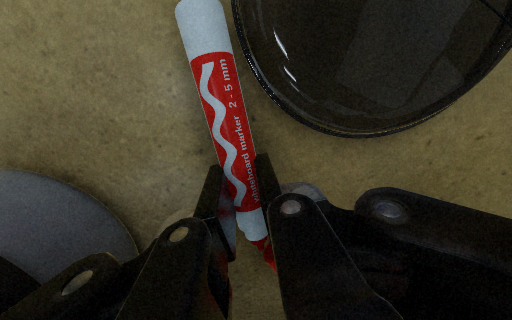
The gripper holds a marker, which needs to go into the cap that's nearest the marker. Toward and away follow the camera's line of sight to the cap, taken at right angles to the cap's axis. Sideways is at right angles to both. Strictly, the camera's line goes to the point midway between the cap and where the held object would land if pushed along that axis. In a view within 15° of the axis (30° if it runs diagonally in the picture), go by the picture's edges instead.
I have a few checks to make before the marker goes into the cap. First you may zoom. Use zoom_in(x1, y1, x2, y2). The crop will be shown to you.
zoom_in(160, 160, 320, 320)
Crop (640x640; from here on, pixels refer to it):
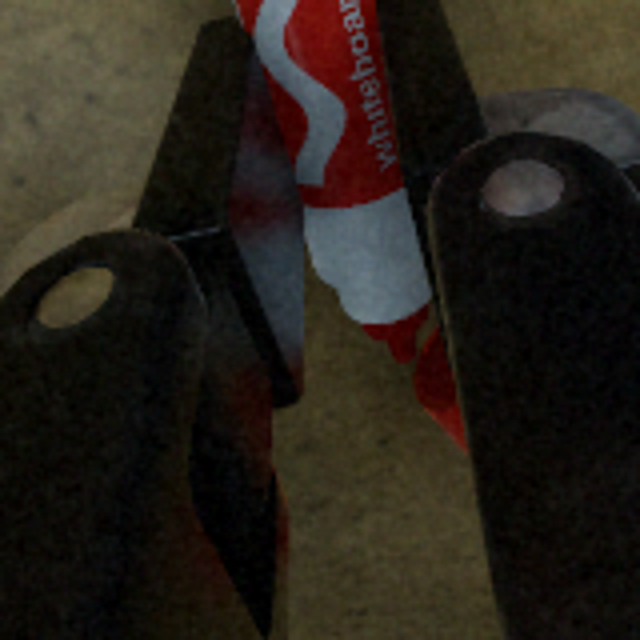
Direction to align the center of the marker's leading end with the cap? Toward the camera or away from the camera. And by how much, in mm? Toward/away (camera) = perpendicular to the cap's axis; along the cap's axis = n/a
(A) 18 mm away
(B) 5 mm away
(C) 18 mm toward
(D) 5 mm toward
B
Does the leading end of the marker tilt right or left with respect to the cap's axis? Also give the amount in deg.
left, 24°
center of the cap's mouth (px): (457, 354)
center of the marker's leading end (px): (405, 353)
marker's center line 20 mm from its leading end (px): (370, 220)
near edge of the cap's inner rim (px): (480, 377)
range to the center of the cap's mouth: 11.1 cm
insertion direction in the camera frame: [0.63, 0.74, 0.23]
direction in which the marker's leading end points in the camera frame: [0.22, 0.95, 0.23]
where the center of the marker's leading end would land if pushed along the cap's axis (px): (453, 401)
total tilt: 26°
